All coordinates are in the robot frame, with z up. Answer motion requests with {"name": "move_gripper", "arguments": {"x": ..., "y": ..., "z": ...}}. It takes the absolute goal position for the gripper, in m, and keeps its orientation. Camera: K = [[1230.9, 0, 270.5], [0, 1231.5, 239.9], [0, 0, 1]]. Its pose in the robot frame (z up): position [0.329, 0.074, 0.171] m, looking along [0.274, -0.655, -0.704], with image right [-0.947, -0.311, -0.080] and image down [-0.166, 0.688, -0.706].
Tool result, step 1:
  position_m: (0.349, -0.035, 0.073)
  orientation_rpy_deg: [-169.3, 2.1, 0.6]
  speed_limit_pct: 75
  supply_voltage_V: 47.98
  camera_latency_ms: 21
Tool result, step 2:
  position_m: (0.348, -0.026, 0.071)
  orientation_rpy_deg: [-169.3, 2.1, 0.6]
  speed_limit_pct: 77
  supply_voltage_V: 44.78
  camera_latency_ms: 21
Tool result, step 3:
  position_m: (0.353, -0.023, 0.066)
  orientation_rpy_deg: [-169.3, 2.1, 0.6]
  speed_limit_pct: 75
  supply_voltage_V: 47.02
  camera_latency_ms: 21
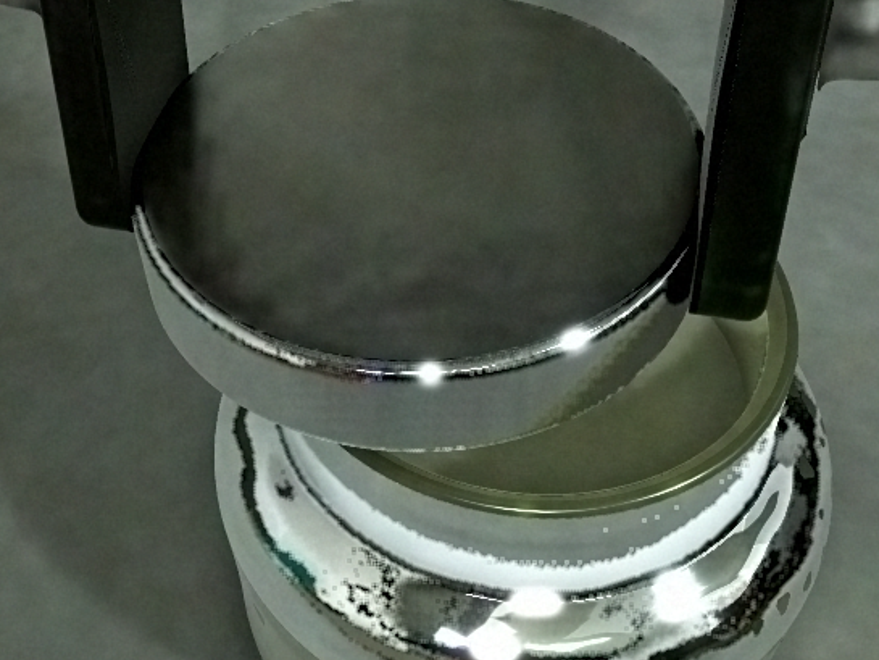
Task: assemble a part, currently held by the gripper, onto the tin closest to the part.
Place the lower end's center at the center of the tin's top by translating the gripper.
{"name": "move_gripper", "arguments": {"x": 0.339, "y": -0.022, "z": 0.060}}

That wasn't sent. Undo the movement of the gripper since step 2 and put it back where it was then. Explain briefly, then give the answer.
Now at (0.353, -0.023, 0.066)
Move by (-0.005, -0.003, 0.005)
x: 0.353 - 0.005 = 0.348
y: -0.023 - 0.003 = -0.026
z: 0.066 + 0.005 = 0.071
=> {"name": "move_gripper", "arguments": {"x": 0.348, "y": -0.026, "z": 0.071}}
